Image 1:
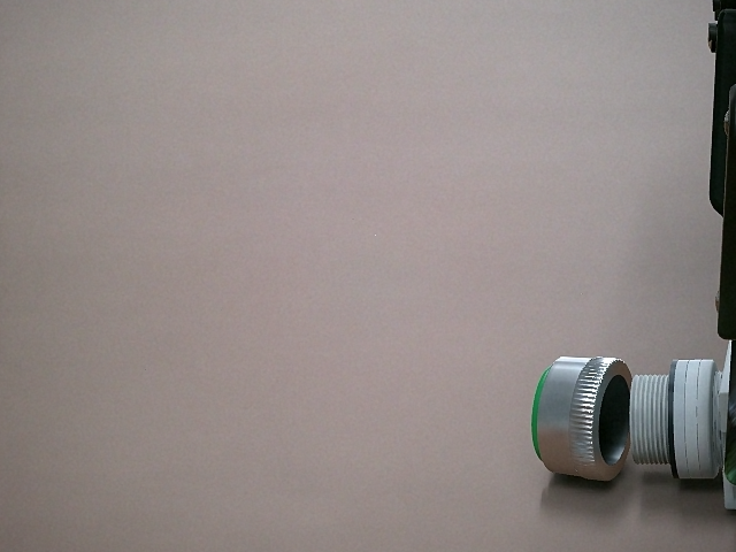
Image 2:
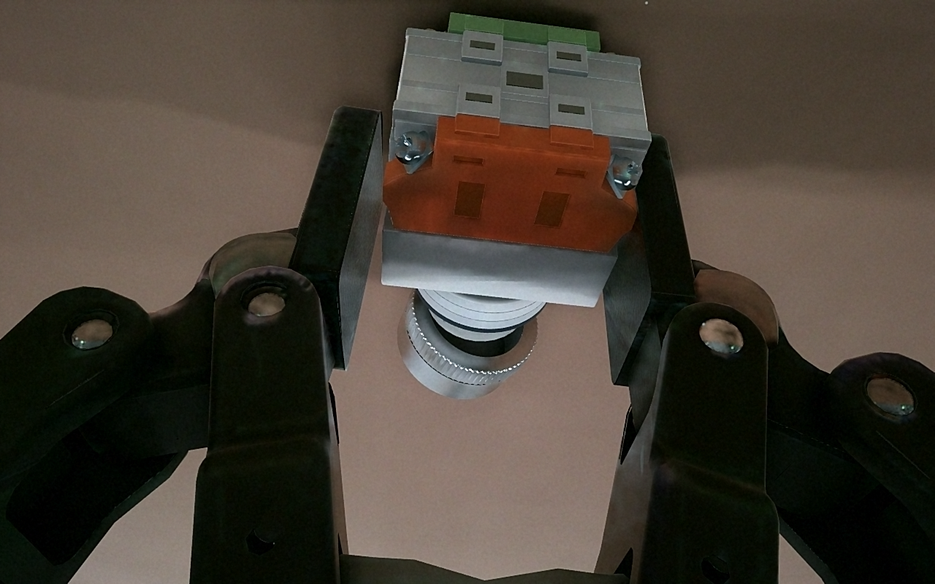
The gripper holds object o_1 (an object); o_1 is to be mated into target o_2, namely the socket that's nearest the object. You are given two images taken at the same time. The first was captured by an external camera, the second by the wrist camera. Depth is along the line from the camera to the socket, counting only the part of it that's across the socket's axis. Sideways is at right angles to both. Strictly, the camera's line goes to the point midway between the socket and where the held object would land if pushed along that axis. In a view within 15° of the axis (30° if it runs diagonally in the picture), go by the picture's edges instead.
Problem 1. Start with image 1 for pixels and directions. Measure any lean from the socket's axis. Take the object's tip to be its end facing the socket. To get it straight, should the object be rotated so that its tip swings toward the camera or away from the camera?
Away from the camera
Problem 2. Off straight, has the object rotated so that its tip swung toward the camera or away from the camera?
Toward the camera
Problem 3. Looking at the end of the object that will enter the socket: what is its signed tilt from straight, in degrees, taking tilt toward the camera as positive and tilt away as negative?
12.2°
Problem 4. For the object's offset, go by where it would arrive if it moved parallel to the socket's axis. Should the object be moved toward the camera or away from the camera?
toward the camera
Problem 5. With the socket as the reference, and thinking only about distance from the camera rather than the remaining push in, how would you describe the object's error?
Further from the camera than the target
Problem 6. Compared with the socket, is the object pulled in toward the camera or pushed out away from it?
Pushed out
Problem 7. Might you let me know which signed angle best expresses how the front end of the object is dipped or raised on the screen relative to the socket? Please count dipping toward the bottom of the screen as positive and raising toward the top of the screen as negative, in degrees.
+6.2°
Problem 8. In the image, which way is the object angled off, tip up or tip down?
Tip down
